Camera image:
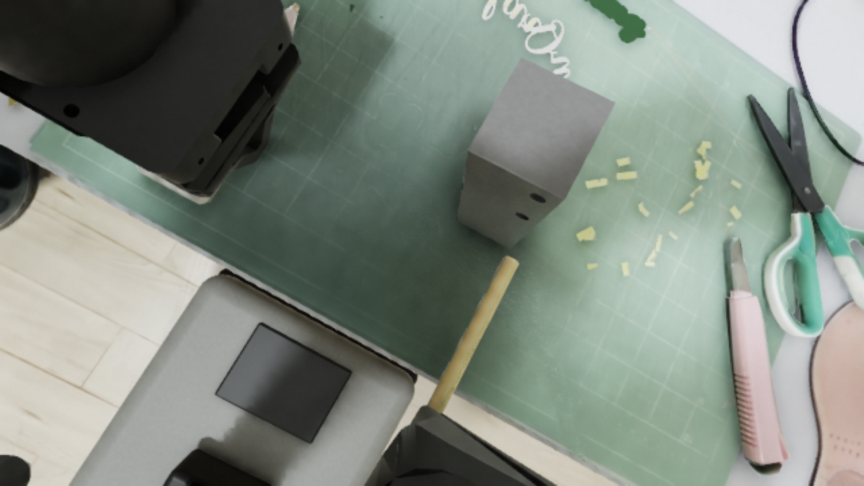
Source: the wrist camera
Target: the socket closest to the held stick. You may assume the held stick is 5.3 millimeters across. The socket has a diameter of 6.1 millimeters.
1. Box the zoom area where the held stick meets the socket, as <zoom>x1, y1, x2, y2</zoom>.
<zoom>440, 180, 640, 380</zoom>
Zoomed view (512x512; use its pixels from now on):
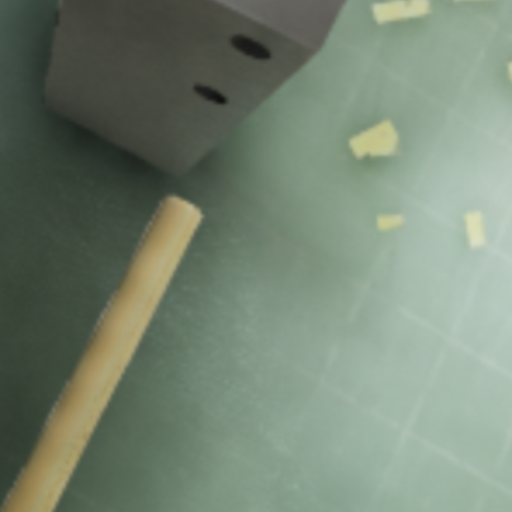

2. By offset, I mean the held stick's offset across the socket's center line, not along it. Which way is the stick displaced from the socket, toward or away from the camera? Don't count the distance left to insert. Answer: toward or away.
toward

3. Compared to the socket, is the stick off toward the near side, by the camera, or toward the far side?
Toward the near side, 8.4 mm.

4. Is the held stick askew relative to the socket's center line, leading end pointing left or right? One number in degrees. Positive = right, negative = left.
-1

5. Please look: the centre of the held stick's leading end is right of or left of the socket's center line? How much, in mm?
2.0 mm right

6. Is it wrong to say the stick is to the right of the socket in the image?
No
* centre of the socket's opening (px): (250, 47)
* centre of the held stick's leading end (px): (183, 204)
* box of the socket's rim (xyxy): [229, 35, 270, 59]
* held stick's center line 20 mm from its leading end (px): (111, 344)
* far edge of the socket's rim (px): (246, 54)
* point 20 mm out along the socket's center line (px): (184, 170)
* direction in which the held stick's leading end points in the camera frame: [0.48, -0.86, 0.17]
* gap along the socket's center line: 26.0 mm
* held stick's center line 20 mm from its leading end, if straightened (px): (109, 343)
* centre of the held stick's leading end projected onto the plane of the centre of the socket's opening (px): (275, 32)
